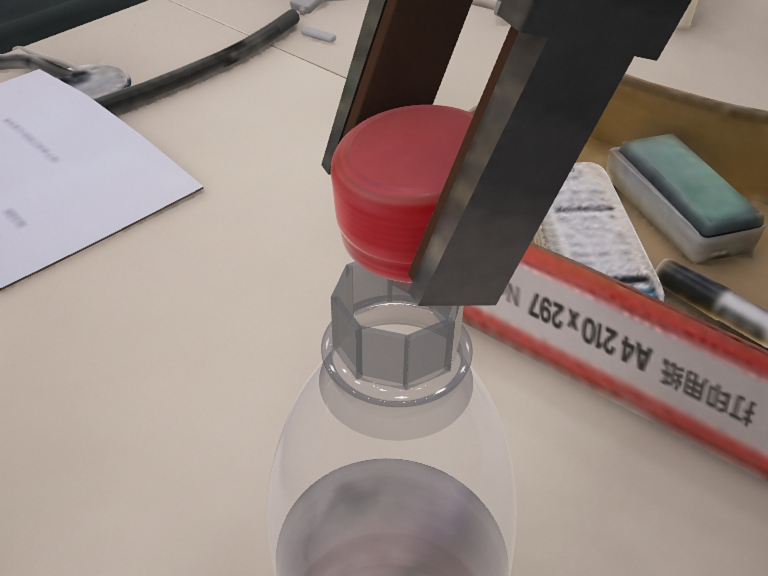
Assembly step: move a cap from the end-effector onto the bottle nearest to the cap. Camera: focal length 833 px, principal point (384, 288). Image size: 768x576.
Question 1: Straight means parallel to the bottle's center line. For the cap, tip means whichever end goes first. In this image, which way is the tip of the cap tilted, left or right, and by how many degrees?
Right, 6 degrees
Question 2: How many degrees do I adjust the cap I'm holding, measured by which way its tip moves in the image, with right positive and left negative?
-6°
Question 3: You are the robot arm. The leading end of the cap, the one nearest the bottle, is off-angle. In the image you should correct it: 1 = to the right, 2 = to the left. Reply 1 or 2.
2
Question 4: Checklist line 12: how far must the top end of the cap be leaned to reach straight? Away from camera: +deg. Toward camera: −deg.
2°
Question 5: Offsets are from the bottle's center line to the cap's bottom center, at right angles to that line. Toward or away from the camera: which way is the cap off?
Away from the camera
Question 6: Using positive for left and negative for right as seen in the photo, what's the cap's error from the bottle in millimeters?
-4 mm
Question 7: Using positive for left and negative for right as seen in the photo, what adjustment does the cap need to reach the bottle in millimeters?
+4 mm
